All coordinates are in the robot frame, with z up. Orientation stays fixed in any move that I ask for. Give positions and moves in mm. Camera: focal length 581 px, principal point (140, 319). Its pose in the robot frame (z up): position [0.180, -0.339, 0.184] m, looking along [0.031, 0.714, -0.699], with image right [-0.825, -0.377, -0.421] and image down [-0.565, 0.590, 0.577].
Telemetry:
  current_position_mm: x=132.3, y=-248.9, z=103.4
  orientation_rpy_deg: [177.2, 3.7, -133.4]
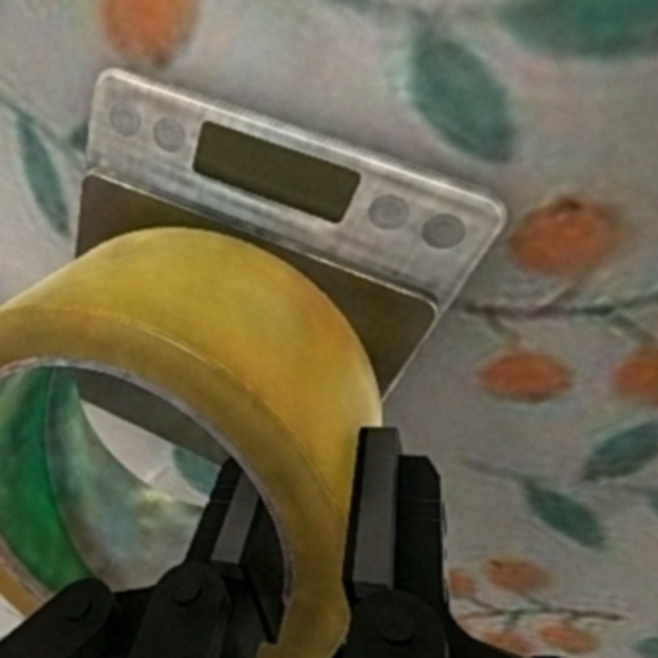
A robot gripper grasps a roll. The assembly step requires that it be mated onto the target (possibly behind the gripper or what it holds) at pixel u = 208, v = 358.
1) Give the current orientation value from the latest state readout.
[177.2, 3.7, -133.4]
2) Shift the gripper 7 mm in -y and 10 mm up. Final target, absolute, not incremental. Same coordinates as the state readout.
x=132.3, y=-255.9, z=113.4
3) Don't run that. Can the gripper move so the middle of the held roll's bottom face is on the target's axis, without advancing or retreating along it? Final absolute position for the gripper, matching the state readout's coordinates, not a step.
x=133.0, y=-245.8, z=103.4
